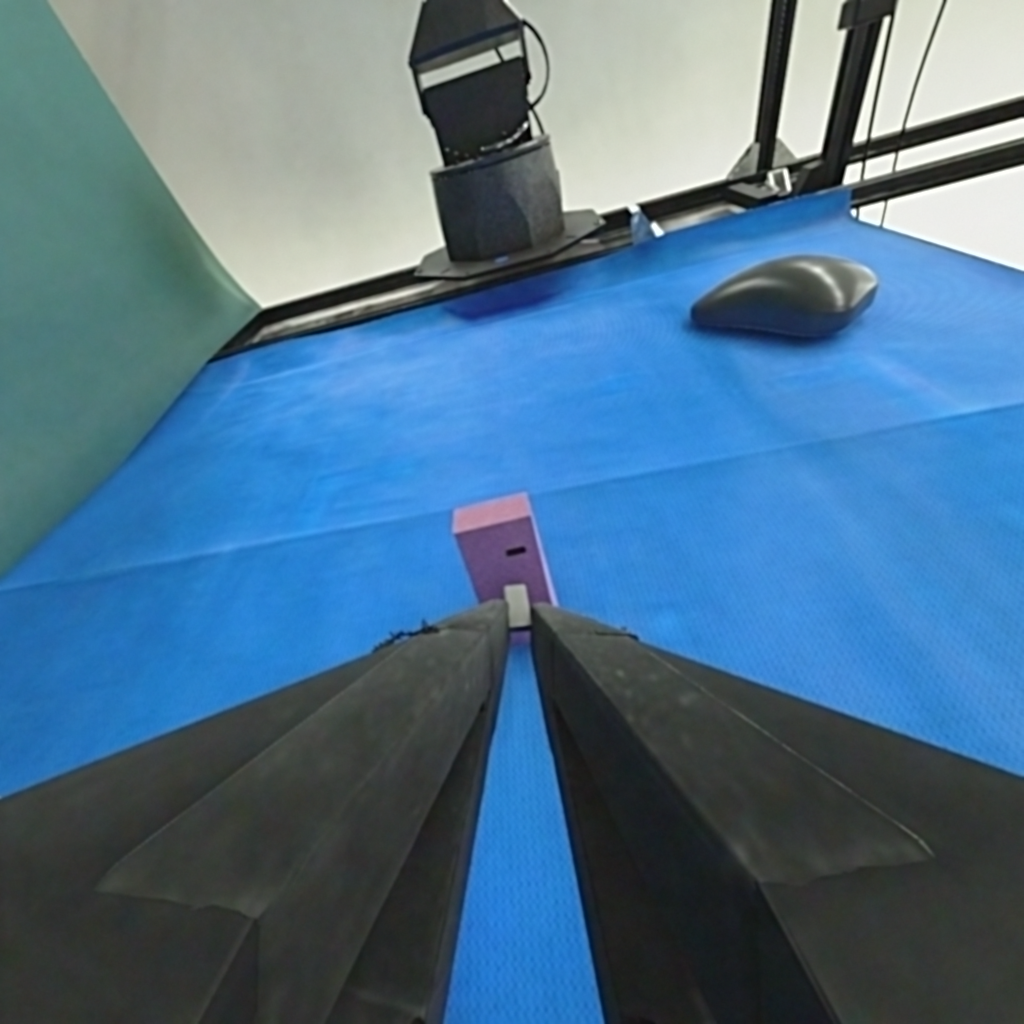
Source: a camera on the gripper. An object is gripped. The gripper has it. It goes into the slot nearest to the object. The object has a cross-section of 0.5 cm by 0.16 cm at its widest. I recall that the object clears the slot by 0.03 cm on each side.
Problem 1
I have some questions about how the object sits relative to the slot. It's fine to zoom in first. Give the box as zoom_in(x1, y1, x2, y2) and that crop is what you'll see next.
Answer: zoom_in(420, 490, 570, 640)
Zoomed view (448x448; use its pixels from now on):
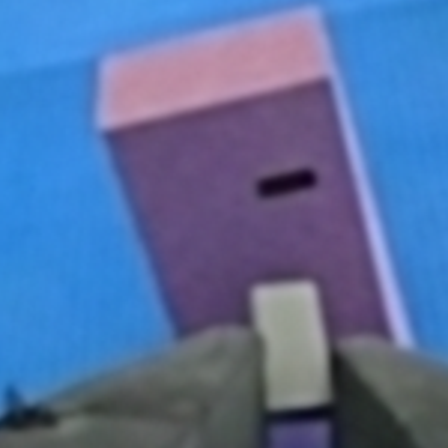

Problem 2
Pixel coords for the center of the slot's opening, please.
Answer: (286, 183)

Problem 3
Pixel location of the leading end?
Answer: (282, 293)

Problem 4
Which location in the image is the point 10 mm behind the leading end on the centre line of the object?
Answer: (296, 383)

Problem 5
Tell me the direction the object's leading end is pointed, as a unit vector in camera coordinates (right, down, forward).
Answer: [-0.09, -0.49, 0.87]

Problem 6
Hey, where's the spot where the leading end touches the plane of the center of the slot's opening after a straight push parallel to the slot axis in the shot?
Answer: (263, 147)

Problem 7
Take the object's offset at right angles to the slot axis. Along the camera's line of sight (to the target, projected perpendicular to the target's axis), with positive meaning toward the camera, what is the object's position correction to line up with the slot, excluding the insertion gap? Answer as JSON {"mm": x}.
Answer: {"mm": -4.5}

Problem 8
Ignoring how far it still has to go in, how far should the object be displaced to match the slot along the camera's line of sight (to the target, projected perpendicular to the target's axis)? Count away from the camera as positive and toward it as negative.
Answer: +4.5 mm

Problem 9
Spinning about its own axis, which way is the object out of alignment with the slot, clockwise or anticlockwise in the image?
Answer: It's out clockwise.

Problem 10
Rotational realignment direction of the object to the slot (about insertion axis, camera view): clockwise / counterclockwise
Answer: counterclockwise

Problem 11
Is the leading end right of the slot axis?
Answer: no

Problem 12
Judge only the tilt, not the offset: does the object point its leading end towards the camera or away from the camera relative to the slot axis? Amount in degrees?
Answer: 0 degrees
